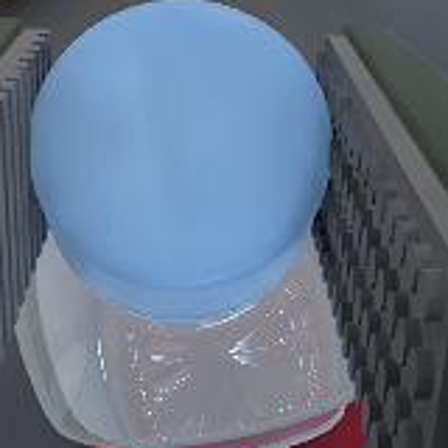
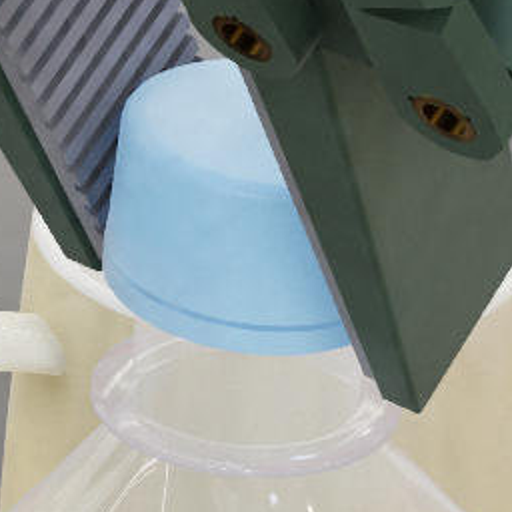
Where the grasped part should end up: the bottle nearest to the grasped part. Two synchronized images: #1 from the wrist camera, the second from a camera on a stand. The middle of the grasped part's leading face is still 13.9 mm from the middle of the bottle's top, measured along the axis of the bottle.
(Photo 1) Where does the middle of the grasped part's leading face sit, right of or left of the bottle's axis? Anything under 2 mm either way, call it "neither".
neither

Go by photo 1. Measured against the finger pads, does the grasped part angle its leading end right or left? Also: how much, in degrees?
0°

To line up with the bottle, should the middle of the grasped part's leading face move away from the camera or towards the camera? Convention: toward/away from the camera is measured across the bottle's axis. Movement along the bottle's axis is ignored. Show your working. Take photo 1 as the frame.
Photo 1: leading end at (180, 192), bottle at (183, 209)
Photo 2: leading end at (249, 280), bottle at (246, 387)
Let g be the gap along the axis, d the offset away from photo 1's camera, and s the offset to the right in photo 1
s ≈ 0.1 mm
In photo 1 it looks 2.1 mm out along the axis: 0.28 g + 0.96 d = 2.1
In photo 2 it looks 11.3 mm out along the axis: 0.88 g + 0.46 d - 0.13 s = 11.3
Solving: g = 13.8 mm, d = -1.8 mm
Final answer: Away

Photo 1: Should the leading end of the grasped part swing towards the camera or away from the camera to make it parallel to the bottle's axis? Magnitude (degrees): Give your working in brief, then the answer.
Leading end at (180, 192)
10 mm back along its center line: (179, 165)
If it were straight, that would be at (173, 165)
The difference has a component of 1.6 px towards the camera
At about 8.83 px/mm, that's 1.6 / 8.83 = 0.2 mm
Its rear end leans asin(0.2 / 10) = 1° that way, so its leading end points away from the camera
Final answer: 1° towards

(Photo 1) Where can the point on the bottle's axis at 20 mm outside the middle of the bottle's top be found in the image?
(171, 161)

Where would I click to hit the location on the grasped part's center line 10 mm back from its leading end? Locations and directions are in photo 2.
(261, 196)

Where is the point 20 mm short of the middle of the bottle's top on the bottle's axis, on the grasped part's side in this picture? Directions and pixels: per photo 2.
(258, 220)

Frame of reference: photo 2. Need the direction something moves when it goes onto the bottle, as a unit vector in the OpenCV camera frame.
[-0.04, 0.89, 0.46]

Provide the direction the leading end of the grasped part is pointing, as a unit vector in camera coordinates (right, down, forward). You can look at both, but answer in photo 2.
[-0.10, 0.86, 0.49]

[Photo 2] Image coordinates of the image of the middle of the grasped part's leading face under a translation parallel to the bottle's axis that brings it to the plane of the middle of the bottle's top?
(242, 395)

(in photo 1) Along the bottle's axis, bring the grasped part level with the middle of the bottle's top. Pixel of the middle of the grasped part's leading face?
(187, 223)

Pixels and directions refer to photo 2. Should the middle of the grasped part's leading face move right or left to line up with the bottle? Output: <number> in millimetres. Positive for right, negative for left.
0.4

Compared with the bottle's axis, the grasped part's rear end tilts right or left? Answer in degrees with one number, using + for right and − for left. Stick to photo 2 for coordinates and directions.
4

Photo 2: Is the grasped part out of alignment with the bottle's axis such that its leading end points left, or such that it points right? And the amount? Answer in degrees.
4° left
